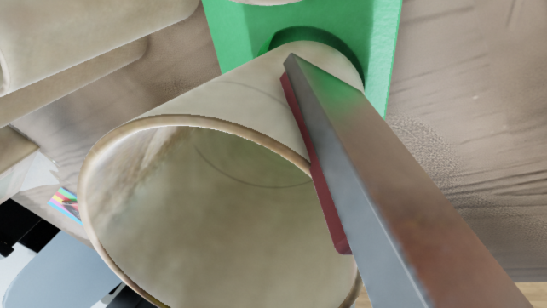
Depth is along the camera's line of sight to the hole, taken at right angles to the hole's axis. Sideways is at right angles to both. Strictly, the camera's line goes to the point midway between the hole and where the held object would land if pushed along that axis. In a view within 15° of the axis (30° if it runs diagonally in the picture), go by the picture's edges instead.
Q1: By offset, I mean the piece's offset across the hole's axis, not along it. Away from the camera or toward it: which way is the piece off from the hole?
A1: away

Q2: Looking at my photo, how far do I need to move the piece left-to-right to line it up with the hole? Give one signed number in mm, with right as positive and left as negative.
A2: -3.9 mm

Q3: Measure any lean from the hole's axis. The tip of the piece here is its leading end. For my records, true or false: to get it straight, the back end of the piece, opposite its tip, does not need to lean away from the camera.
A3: False
